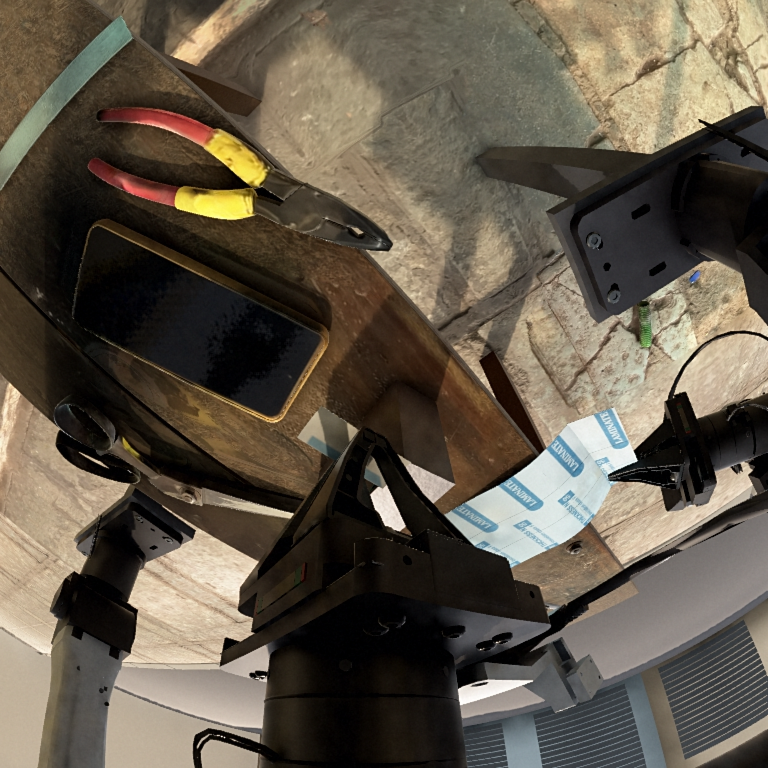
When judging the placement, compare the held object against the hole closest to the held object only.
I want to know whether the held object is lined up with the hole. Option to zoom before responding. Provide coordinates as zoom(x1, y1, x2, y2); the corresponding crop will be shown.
zoom(280, 330, 490, 540)
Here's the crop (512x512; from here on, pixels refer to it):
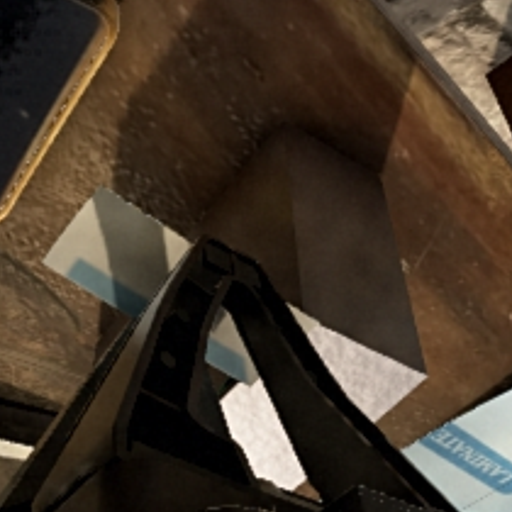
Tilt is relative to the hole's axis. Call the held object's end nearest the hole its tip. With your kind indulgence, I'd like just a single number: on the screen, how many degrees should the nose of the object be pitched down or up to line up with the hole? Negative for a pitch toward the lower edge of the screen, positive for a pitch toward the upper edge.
+6°
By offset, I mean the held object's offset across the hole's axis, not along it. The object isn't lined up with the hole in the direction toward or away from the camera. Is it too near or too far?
Too near
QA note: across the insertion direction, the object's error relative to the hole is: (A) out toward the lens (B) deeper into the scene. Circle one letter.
A
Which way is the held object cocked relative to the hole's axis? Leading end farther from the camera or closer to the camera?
closer
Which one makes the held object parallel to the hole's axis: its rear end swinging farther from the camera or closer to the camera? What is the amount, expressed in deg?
5° closer
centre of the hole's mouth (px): (250, 358)
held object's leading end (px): (284, 353)
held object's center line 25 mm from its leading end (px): (181, 291)
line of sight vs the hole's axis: 64°
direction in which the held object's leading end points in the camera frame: [0.80, 0.55, 0.24]
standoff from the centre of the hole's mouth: 1 mm
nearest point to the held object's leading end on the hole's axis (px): (246, 356)
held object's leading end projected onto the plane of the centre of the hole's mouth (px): (288, 355)
